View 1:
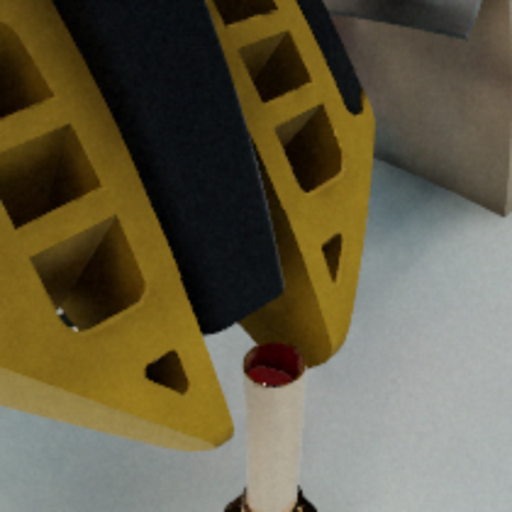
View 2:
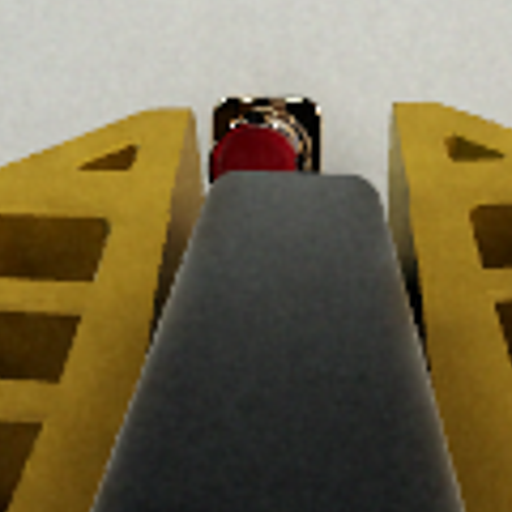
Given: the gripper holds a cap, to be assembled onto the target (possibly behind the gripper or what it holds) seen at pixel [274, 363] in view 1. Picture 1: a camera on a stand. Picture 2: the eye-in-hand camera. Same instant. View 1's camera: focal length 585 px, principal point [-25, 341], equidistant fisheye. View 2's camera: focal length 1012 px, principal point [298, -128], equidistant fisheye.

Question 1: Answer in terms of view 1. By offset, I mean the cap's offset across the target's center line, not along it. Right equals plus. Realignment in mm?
7 mm
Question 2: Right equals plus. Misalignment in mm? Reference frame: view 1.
-7 mm
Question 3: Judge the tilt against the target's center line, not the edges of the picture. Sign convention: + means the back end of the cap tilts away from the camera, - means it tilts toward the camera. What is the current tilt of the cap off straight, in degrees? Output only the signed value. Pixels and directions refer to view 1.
+9.0
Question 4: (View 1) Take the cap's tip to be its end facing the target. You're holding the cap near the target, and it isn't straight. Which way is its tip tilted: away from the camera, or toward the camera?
toward
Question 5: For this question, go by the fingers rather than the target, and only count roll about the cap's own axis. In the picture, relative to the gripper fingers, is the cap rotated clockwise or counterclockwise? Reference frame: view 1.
It's rotated clockwise.
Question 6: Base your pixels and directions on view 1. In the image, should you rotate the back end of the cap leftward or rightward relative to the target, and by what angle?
Rightward, 6.5°
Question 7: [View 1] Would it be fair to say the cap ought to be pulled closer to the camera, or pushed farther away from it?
pulled
